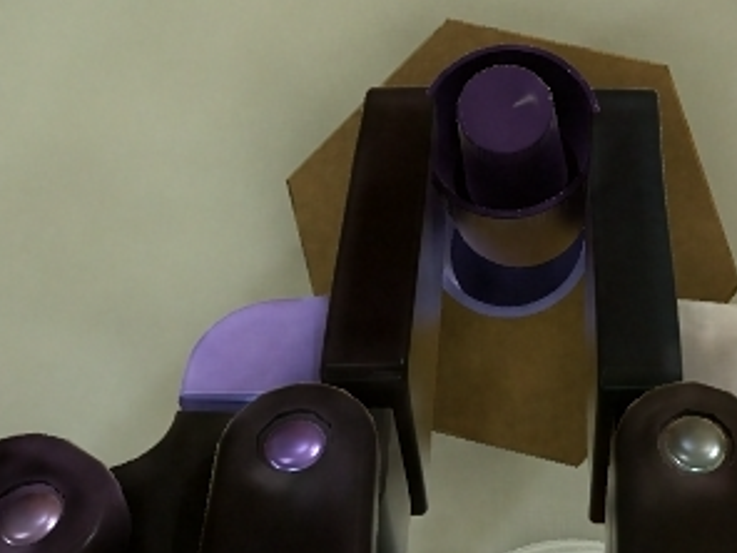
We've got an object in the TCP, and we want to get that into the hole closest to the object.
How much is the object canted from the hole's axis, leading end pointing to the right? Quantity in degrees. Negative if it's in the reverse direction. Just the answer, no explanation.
-1
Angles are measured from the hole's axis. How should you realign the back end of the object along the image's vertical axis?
Tilt it down
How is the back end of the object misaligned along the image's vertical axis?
Tilted up
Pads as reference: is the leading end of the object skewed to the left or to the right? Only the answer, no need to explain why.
right
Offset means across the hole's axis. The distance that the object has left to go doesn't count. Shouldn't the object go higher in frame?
No
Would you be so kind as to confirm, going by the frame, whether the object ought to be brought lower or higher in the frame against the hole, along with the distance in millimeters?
Lower, 0.9 mm
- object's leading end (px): (521, 201)
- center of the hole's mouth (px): (509, 230)
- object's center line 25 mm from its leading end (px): (507, 120)
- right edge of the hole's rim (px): (584, 230)
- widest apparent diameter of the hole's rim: 152 px
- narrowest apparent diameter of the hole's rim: 148 px
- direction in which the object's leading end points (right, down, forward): [0.03, 0.40, 0.92]
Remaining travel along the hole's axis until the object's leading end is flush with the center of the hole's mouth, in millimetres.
Unclear from nearly end-on: probably 4 to 21 mm. A side view would settle it.
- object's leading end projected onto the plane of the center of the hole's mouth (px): (529, 223)
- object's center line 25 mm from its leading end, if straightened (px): (502, 153)
